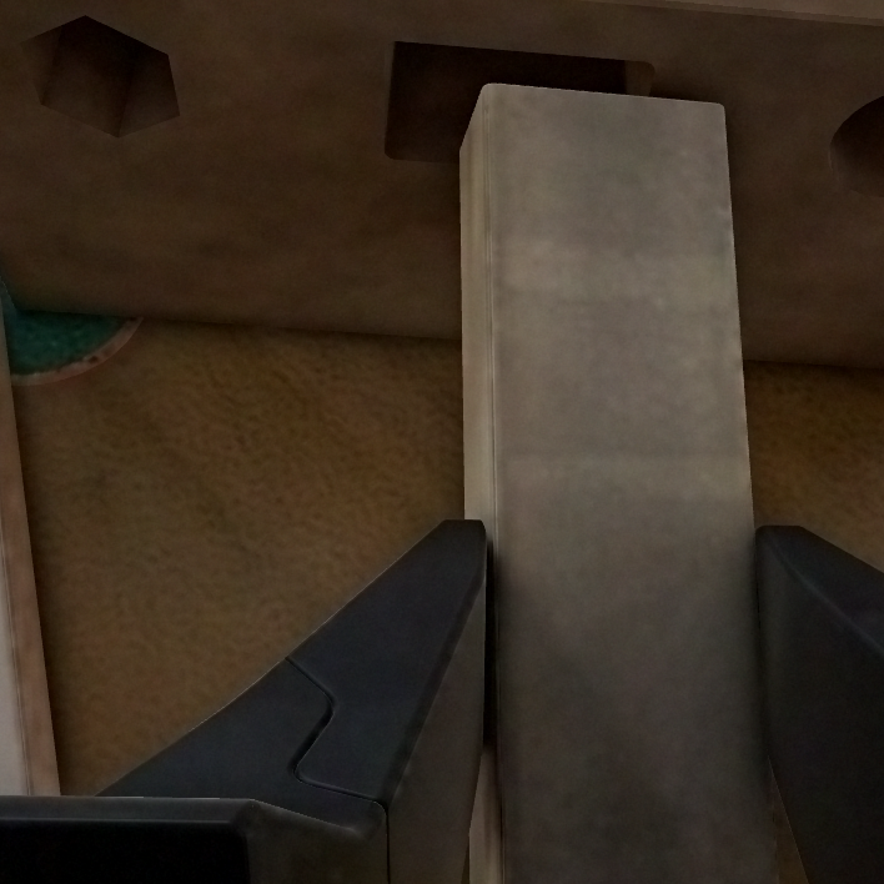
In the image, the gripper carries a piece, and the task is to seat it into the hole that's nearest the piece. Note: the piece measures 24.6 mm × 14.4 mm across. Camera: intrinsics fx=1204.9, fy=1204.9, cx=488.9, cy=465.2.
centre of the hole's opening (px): [513, 113]
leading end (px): [587, 128]
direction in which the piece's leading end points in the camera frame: [-0.02, -0.97, 0.23]
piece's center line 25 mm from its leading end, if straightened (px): [590, 330]
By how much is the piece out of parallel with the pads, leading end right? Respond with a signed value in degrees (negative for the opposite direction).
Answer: -2
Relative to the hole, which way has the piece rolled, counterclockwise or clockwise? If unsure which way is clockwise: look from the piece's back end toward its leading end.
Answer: clockwise
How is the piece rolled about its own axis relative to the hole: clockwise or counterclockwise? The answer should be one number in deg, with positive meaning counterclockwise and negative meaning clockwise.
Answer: -7
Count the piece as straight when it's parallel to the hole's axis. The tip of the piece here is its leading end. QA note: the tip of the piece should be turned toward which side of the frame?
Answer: Right
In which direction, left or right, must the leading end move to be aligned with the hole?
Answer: left
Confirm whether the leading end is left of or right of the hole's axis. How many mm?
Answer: 8 mm right
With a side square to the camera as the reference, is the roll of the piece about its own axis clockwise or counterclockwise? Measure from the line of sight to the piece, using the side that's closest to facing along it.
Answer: clockwise
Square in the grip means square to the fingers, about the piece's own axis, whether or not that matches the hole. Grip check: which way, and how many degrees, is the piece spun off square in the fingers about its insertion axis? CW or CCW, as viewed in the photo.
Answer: CW 11°
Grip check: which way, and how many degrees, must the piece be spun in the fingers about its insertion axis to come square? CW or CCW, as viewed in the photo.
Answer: CCW 11°
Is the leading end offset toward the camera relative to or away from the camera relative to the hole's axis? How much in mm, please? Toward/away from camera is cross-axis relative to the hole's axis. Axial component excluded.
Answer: 1 mm toward
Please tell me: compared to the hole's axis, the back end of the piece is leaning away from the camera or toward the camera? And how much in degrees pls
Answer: 15 degrees away
